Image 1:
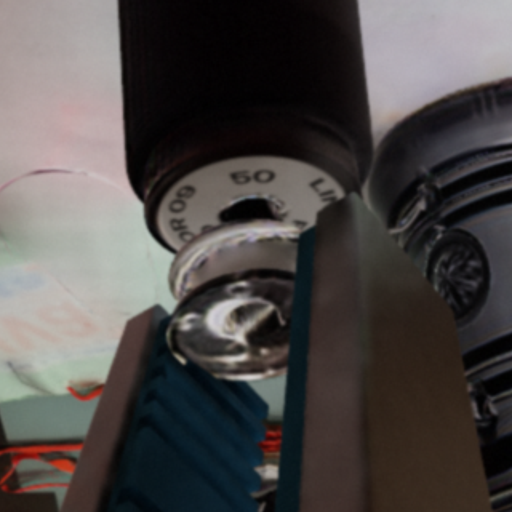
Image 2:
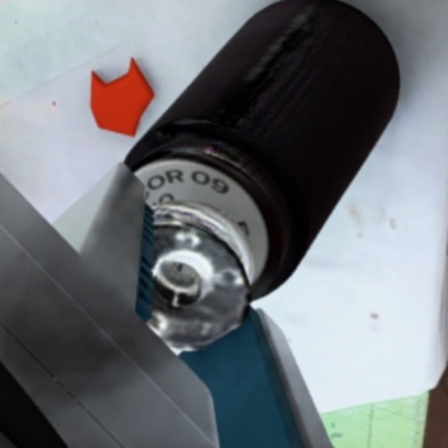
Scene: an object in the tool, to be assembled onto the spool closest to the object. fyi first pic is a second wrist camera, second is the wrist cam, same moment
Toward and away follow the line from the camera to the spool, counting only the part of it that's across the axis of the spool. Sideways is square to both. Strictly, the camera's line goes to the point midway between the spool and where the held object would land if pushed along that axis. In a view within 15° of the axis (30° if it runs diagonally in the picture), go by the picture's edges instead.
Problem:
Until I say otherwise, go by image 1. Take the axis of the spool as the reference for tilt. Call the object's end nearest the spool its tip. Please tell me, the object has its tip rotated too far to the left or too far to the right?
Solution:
Too far to the left.
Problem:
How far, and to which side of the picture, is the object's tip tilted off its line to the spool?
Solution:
3° to the left
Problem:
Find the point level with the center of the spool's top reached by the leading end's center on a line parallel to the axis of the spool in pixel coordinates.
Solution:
(242, 200)
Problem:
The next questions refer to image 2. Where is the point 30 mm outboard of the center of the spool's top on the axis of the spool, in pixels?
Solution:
(123, 321)
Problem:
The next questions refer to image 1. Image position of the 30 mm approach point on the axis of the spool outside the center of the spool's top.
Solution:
(267, 418)
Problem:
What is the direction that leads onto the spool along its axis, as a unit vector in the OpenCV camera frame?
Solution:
[-0.02, -0.75, 0.67]
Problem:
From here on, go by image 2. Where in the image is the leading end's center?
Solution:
(188, 257)
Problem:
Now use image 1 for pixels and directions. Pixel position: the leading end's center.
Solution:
(246, 270)
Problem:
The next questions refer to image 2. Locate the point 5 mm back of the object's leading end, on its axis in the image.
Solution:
(182, 273)
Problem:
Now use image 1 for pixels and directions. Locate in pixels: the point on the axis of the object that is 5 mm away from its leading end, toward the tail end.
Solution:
(250, 301)
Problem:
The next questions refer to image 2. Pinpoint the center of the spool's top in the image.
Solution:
(191, 235)
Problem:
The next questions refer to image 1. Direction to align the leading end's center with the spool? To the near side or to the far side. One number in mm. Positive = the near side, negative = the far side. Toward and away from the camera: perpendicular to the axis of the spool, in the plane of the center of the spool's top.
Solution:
-3.6
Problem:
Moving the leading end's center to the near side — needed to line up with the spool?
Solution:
no
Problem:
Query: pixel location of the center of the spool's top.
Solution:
(253, 213)
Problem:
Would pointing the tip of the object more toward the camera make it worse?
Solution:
No
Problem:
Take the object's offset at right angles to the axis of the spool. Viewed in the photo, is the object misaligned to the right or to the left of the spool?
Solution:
Left
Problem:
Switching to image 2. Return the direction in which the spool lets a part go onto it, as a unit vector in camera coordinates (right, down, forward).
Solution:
[0.41, -0.32, 0.85]
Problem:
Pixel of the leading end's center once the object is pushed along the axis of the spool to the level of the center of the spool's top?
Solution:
(210, 228)
